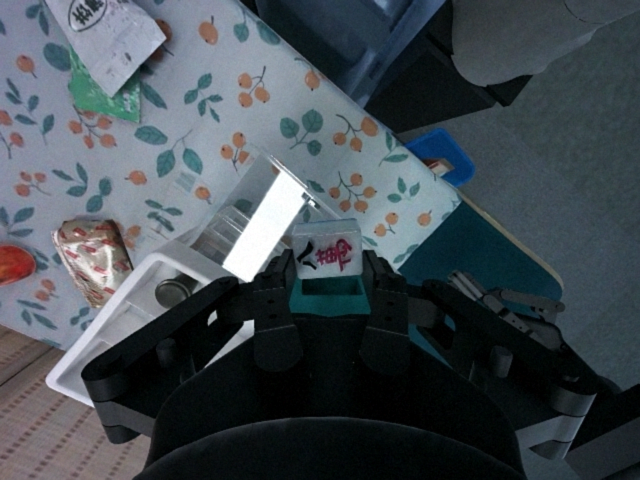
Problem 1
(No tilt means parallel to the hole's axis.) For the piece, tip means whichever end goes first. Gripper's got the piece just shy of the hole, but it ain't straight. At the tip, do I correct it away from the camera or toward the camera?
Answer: Toward

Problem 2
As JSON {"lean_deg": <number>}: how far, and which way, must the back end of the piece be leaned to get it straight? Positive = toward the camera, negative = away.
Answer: {"lean_deg": -5.1}

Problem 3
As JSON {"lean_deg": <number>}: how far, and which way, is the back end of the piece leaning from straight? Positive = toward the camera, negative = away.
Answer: {"lean_deg": 5.1}

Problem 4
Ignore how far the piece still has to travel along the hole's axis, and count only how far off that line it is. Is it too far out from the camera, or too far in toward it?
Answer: Too far in toward the camera, 21.3 mm.

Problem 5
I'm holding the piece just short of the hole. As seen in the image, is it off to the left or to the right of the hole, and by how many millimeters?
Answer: To the left, 1.4 mm

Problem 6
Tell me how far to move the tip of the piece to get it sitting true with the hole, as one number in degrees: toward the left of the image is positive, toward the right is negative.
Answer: 7.5°

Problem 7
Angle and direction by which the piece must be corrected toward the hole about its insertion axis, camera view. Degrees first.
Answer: 4.1° counterclockwise

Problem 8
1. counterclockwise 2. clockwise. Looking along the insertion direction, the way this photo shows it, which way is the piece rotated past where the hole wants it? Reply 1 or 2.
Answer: 2

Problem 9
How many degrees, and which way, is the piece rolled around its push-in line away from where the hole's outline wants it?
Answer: 4.1° clockwise.
